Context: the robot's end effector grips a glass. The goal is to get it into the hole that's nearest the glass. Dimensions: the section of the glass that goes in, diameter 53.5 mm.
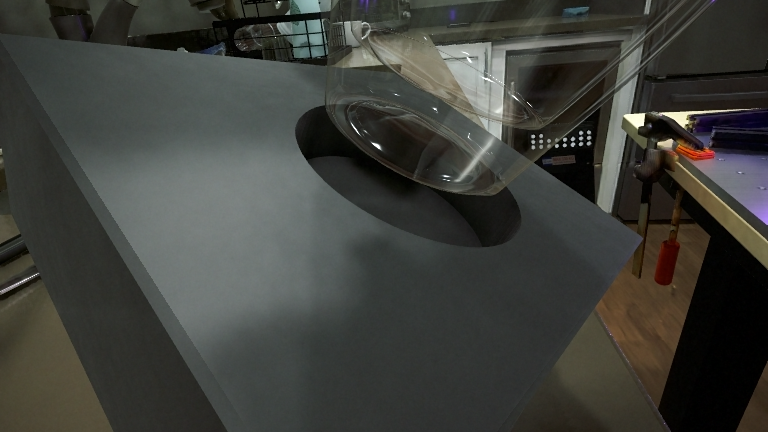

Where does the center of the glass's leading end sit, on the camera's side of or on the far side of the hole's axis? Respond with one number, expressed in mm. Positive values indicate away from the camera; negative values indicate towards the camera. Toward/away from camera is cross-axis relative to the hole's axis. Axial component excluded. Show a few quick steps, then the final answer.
Leading end at (415, 141), hole at (413, 164)
Gap along the axis ≈ 2.5 mm
Pushed straight in, it lands at (411, 150)
Its miss has a component of 11.4 px away from the camera
Scale that way ≈ 1.68 px/mm
Offset = 11.4 / 1.68 = 6.8 mm
=> 6.8
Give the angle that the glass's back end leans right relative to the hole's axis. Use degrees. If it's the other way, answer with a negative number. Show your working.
Leading end at (415, 141)
30 mm back along its center line: (480, 12)
If it were straight, that would be at (478, 11)
The difference has a component of 2.6 px right
At about 5.04 px/mm, that's 2.6 / 5.04 = 0.5 mm
Its back end leans asin(0.5 / 30) = 1° that way, so its leading end points left
=> 1
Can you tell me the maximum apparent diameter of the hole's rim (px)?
247 px
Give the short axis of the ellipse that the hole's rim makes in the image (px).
103 px
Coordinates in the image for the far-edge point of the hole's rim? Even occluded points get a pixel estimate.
(430, 129)
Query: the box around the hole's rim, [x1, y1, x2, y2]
[295, 104, 521, 246]
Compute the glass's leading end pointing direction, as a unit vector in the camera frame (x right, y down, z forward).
[-0.39, 0.76, 0.52]
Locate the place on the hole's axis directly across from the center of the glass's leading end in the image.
(418, 154)
